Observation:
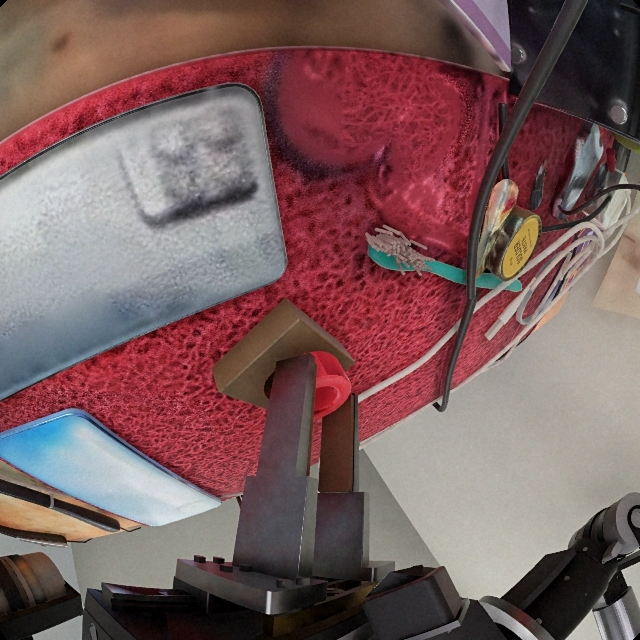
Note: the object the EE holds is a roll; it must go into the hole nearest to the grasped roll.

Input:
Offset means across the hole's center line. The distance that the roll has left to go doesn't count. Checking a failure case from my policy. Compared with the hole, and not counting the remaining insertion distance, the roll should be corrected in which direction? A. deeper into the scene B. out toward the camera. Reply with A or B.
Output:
A

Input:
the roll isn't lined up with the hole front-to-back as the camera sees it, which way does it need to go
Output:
back, away from the camera

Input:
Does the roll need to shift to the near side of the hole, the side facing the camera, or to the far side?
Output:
far

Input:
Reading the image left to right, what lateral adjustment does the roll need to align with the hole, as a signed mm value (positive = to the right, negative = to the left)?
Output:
-6.1 mm

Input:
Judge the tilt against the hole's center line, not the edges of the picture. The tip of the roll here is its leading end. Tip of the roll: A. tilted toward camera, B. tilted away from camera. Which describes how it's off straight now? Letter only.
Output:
B

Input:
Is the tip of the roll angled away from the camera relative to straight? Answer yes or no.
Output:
yes

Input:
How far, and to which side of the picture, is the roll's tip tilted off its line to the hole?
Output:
4° to the right
